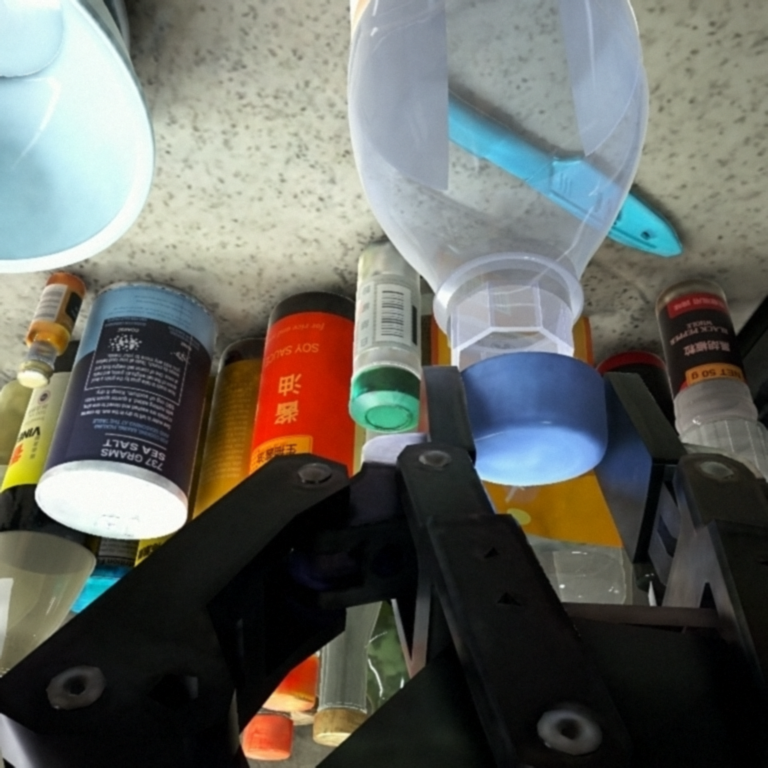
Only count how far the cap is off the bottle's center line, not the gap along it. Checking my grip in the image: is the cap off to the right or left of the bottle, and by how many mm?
Right, 2.4 mm

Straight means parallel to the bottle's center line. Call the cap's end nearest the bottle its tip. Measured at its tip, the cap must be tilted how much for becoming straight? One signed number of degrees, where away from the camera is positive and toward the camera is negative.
+5°

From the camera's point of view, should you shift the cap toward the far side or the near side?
The near side

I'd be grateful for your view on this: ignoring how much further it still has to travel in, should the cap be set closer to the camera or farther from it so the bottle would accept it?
closer

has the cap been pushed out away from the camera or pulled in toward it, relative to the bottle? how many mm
pushed out away from the camera, 1.9 mm
